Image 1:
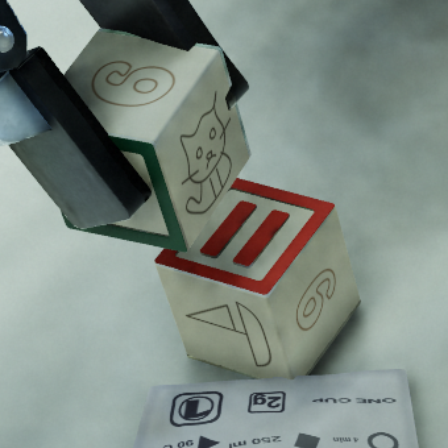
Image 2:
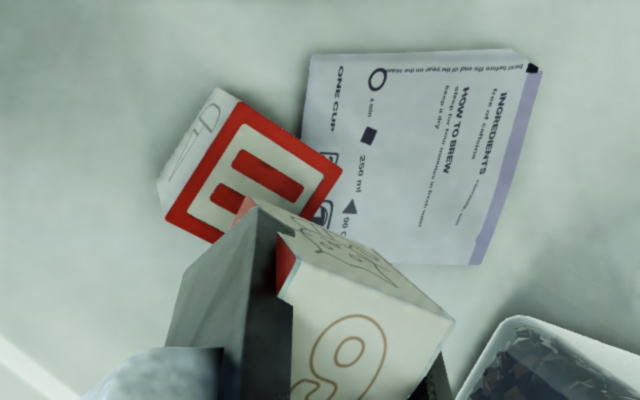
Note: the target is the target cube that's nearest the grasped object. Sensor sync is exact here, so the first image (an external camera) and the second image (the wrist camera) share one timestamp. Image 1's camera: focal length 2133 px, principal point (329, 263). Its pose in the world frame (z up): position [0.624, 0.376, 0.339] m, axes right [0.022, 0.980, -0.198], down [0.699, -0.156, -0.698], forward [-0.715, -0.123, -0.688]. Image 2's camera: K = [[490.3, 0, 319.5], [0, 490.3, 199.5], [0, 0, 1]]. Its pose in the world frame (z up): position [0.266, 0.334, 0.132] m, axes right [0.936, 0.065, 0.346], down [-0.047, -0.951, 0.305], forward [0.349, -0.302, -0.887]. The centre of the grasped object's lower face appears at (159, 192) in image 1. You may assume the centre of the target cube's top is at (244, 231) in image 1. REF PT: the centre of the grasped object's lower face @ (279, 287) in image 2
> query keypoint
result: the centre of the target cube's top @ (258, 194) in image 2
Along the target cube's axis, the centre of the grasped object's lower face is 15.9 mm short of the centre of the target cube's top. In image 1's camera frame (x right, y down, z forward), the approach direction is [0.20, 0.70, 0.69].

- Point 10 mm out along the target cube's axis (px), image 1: (233, 198)
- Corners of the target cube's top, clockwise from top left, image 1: (223, 172), (336, 202), (266, 295), (151, 261)
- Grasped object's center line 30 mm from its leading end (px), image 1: (124, 83)
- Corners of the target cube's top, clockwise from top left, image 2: (239, 98), (345, 169), (275, 276), (162, 220)
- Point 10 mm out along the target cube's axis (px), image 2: (270, 208)
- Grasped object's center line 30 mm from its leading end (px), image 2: (336, 380)
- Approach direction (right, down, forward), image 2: [-0.35, -0.31, 0.89]
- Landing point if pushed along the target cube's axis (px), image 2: (260, 254)
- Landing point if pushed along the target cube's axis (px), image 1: (178, 245)

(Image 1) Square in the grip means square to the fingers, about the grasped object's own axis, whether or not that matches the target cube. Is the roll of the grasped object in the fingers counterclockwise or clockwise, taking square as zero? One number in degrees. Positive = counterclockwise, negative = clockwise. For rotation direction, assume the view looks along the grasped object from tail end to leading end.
8.5

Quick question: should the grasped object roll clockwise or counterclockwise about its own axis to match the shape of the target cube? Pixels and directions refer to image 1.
Clockwise

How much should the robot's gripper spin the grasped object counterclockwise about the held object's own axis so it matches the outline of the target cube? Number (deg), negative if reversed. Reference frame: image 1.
-5.6

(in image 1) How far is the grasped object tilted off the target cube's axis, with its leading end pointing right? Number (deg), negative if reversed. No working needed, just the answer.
-0.9

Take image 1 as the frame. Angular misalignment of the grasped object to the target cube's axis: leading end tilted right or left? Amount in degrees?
Left, 0.9°

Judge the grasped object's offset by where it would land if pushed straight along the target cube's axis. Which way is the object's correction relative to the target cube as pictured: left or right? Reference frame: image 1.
Right

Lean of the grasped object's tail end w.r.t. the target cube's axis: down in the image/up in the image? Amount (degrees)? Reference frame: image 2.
Up, 0.9°
